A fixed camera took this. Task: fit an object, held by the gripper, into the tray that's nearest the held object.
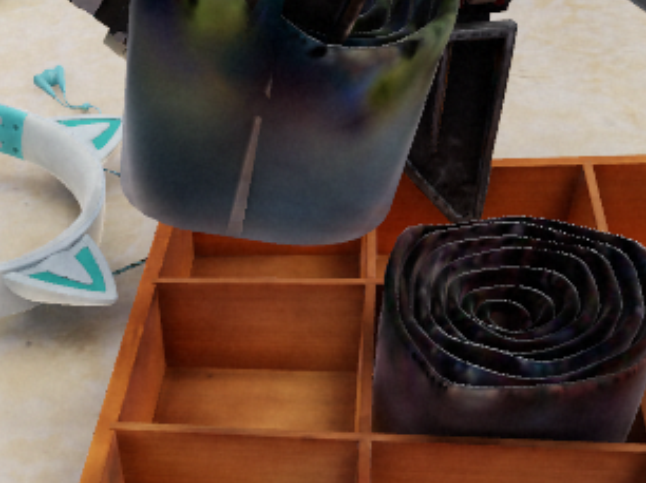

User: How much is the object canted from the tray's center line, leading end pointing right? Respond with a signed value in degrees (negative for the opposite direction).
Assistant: -10.7
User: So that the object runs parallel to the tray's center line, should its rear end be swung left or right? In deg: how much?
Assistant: left, 10.7°
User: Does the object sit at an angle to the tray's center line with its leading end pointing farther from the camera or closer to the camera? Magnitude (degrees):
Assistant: farther, 4.1°
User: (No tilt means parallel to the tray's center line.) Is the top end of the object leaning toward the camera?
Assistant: Yes
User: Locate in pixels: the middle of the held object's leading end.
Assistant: x=257, y=163
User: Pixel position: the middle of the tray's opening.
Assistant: x=246, y=350
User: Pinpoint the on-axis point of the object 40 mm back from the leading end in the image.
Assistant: x=283, y=32
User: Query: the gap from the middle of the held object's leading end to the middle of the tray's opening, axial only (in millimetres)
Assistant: 74.5 mm
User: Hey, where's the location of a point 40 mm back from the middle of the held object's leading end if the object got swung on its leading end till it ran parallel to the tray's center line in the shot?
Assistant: x=255, y=28
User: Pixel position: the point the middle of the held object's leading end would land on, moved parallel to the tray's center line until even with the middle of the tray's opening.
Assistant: x=260, y=352
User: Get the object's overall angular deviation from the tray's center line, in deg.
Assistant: 11.4°
